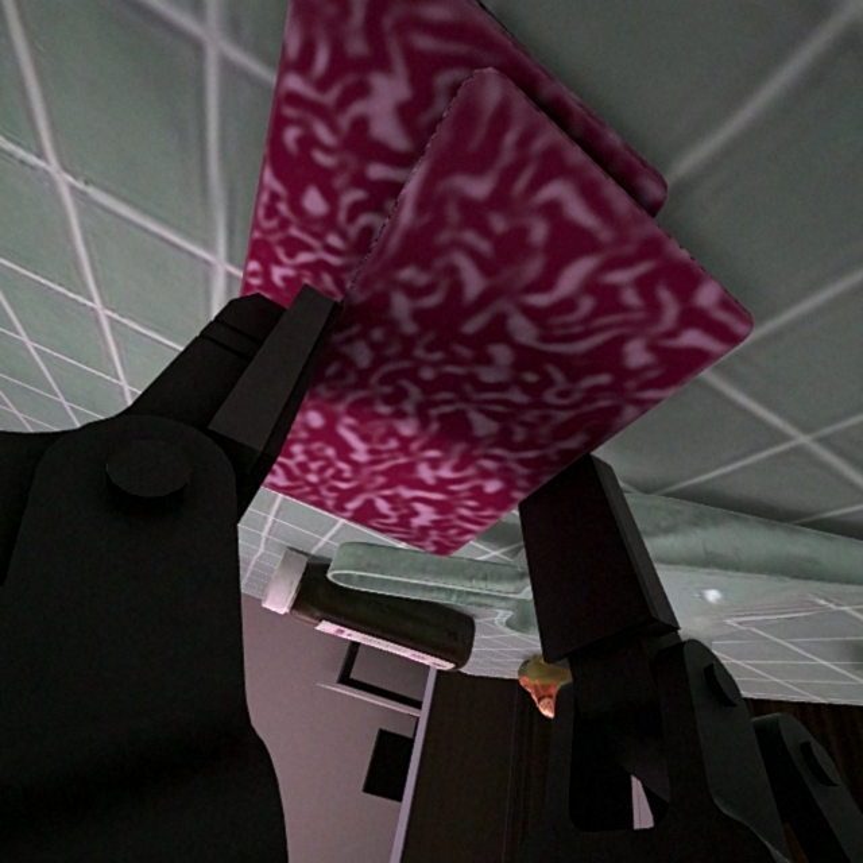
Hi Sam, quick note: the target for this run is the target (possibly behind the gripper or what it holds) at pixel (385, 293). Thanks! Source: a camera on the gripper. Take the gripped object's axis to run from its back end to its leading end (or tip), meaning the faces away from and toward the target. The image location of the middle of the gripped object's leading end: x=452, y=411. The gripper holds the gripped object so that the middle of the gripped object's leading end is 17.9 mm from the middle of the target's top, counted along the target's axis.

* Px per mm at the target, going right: 4.9
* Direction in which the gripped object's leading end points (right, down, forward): [0.04, -0.67, 0.74]
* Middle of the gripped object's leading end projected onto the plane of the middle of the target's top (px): x=469, y=351
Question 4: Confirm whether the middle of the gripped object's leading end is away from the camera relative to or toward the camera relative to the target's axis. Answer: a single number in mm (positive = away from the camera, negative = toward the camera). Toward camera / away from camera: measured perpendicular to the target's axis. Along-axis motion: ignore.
+5.6
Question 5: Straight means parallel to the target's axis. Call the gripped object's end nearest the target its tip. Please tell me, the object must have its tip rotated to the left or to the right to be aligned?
To the right.
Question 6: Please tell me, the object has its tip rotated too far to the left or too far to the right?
Too far to the left.
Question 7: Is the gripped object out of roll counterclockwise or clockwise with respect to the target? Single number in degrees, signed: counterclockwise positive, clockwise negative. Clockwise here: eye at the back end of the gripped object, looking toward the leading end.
-1.4
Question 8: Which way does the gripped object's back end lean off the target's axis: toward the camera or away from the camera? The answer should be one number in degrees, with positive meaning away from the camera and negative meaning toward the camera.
-14.9
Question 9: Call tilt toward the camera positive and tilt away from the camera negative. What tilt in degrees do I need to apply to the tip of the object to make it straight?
+14.9°
